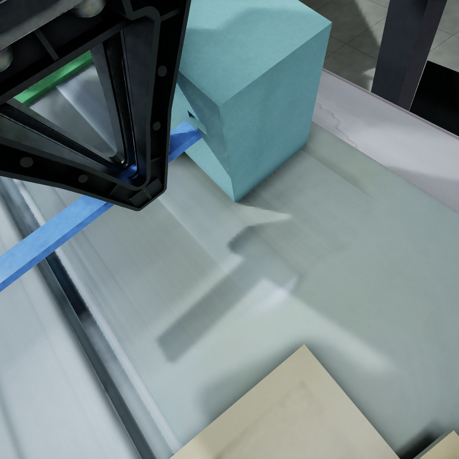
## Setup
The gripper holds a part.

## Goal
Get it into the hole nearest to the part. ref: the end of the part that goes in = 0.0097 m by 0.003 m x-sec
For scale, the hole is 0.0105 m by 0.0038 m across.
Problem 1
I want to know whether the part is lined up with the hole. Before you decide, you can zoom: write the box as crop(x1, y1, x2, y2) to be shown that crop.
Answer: crop(140, 80, 240, 180)
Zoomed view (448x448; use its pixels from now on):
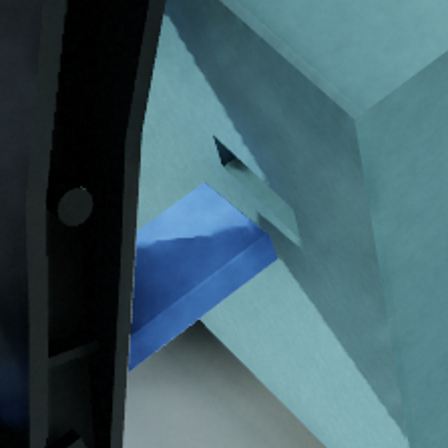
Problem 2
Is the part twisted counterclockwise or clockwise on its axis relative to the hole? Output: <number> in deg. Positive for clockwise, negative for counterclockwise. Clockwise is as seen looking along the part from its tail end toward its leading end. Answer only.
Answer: -10.5
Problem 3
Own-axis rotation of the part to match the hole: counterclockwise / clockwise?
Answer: clockwise
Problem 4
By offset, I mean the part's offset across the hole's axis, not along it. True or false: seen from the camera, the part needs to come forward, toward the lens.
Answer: True
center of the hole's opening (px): (256, 187)
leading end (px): (242, 219)
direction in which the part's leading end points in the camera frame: [0.75, -0.63, 0.19]
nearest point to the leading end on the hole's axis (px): (237, 201)
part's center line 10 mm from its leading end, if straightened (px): (147, 290)
